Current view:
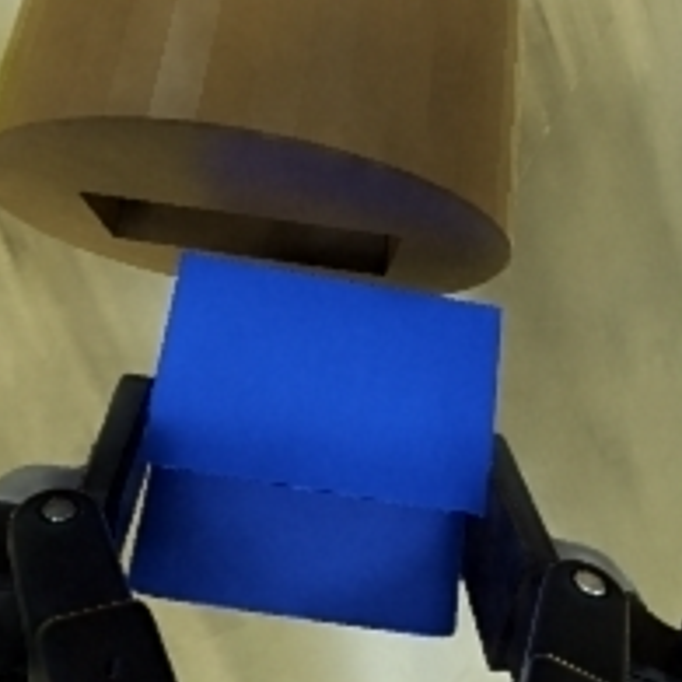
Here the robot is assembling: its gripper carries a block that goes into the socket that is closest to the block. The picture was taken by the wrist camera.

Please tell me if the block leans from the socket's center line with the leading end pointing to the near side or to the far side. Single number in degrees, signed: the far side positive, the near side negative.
-1
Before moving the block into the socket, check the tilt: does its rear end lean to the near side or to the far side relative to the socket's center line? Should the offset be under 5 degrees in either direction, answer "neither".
neither
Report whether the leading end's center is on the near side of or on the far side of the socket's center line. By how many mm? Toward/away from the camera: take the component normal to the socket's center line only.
Unclear from this view: probably between 3.0 mm to the near side and 9.0 mm to the far side. I'd look again from closer, or from another side.
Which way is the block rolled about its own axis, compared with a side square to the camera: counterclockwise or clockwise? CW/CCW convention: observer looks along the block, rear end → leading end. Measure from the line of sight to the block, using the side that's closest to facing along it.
Clockwise
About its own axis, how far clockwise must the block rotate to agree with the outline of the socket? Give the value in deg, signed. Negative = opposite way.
-5
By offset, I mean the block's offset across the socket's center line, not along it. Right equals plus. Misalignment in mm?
20.7 mm
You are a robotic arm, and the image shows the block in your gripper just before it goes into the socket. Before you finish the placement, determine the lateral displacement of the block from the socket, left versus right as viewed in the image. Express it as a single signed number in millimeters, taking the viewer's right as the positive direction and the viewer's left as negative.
+20.7 mm
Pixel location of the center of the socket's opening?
(244, 237)
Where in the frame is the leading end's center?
(334, 295)
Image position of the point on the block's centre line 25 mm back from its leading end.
(316, 417)
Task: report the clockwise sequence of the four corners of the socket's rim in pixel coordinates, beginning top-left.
(76, 190), (402, 236), (385, 276), (113, 237)
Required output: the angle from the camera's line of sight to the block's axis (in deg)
78
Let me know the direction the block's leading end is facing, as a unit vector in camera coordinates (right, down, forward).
[0.15, -0.93, 0.35]
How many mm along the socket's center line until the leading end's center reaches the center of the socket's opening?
8.9 mm
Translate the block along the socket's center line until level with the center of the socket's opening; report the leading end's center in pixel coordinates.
(339, 254)
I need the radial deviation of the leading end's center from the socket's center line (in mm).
20.8
